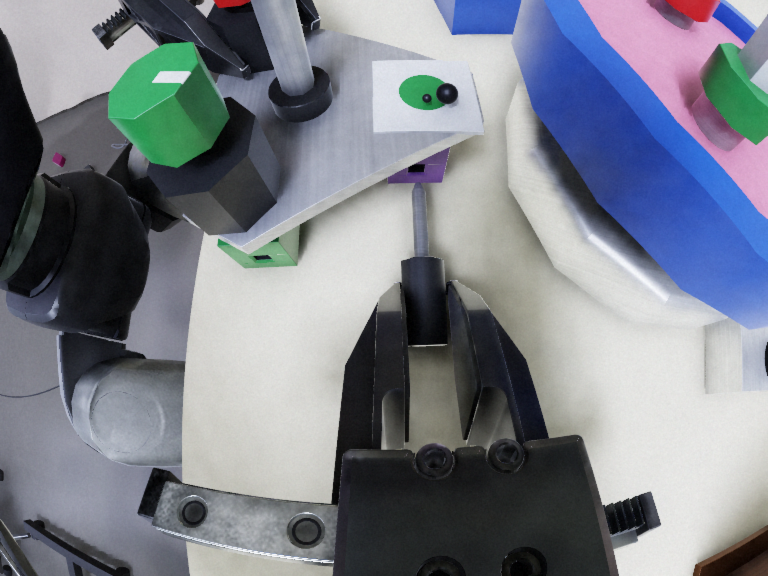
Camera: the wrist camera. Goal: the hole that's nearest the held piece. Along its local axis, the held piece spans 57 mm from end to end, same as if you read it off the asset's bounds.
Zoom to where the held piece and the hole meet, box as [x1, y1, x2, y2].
[340, 100, 510, 270]
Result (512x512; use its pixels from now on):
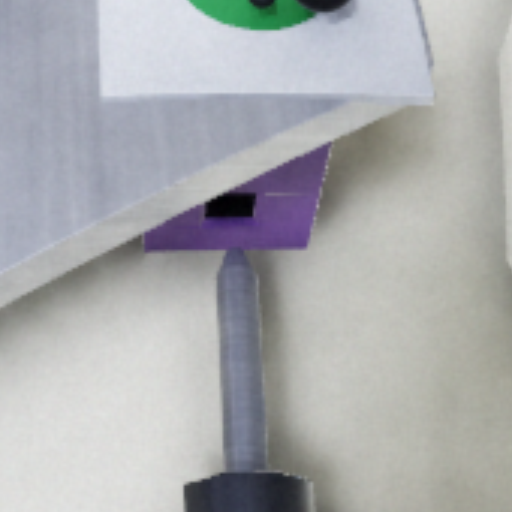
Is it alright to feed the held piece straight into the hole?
Not yet. Tilt the held piece's rear end 3.9° closer to the camera, pivoting on its leading end. Shift the held piece 4.0 mm farther from the camera. Then push it straight in.
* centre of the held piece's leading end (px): [234, 249]
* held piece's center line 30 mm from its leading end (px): [247, 493]
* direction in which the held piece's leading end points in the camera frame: [-0.02, -0.98, 0.18]
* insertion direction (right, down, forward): [-0.02, -0.97, 0.25]
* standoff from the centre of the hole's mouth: 8.4 mm
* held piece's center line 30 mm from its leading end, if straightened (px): [250, 488]
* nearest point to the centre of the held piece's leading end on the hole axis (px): [234, 266]
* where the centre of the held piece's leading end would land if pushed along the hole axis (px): [230, 191]
